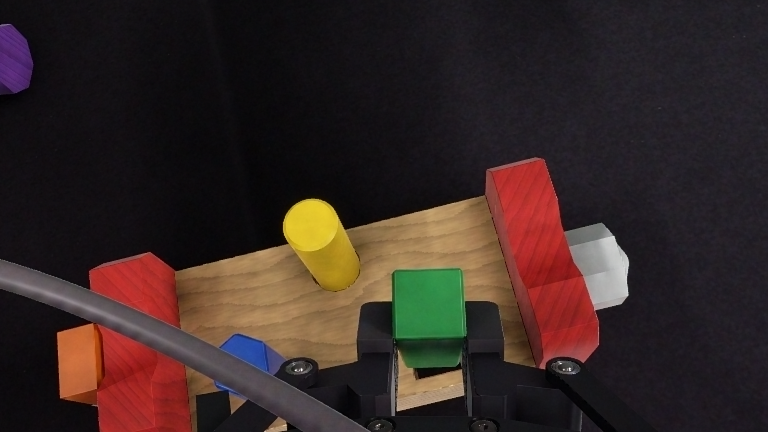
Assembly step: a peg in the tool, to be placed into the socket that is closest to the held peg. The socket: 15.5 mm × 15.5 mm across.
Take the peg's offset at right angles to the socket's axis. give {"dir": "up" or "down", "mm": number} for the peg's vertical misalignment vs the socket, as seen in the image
{"dir": "down", "mm": 2.0}

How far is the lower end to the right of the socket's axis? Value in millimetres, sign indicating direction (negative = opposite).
0.3

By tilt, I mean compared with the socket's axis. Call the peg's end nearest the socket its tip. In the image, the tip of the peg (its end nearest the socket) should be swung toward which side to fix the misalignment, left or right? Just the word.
right

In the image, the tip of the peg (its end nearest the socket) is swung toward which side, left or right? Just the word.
left

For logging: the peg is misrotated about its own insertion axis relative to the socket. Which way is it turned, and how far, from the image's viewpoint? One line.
clockwise 12 degrees

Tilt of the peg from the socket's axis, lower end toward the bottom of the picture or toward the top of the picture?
Up

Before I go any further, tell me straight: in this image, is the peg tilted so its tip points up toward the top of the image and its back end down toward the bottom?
Yes

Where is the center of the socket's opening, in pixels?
(434, 349)

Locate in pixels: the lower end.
(430, 340)

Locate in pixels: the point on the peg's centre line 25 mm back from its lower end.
(429, 325)

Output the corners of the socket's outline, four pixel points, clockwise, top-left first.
(404, 331), (452, 319), (464, 368), (415, 380)

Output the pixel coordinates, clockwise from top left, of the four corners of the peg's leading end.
(402, 314), (456, 312), (459, 367), (404, 368)

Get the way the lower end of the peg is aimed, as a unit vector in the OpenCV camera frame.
[0.07, 0.31, 0.95]

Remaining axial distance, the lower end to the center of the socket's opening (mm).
Unclear when looking along the axis: probably 22 to 46 mm. A side view would help.

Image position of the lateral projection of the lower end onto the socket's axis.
(429, 332)

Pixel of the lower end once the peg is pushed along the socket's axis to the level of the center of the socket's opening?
(435, 356)

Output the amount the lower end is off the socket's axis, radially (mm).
2.1
